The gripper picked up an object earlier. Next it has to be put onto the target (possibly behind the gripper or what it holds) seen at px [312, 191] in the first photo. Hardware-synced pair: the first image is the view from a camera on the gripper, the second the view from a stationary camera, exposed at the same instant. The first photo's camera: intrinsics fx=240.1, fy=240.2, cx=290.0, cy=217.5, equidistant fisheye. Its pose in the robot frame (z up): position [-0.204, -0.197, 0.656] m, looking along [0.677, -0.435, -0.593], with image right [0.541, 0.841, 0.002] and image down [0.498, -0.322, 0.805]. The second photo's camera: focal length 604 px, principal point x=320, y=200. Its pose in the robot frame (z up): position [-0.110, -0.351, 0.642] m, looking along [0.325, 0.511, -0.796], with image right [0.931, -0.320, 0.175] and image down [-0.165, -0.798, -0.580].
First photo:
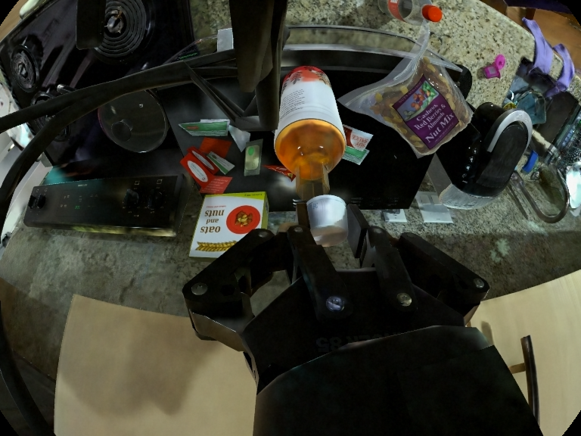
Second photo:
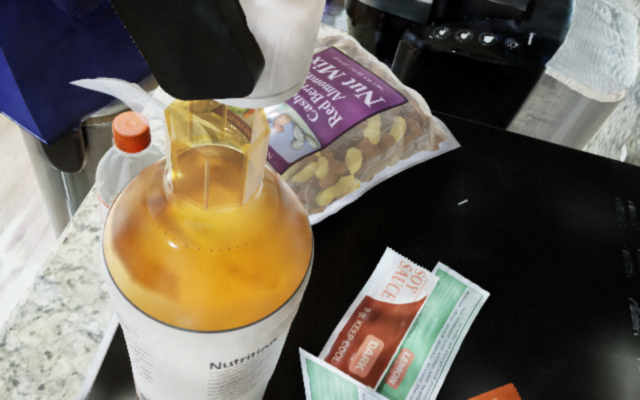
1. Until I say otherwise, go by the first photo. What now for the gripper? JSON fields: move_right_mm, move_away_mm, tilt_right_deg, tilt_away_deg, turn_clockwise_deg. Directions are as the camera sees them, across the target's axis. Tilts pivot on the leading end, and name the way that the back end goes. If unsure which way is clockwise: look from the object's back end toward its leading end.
{"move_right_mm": -8.0, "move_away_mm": -4.2, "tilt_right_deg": 2, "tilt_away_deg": -1, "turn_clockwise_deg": 0}
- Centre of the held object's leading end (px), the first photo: x=325, y=208
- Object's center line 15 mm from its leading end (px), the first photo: x=326, y=225
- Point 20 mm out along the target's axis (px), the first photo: x=314, y=212
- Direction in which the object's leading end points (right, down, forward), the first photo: [0.04, -0.82, 0.57]
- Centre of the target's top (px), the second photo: x=217, y=120
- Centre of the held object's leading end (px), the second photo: x=244, y=57
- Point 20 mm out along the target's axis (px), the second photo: x=221, y=55
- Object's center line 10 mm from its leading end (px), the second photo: x=249, y=23
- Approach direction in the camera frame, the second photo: [-0.17, 0.58, 0.80]
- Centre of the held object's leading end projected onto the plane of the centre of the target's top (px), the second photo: x=240, y=100
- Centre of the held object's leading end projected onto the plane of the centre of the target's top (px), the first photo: x=323, y=194
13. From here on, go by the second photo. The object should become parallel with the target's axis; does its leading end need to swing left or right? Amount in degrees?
Right, 1°
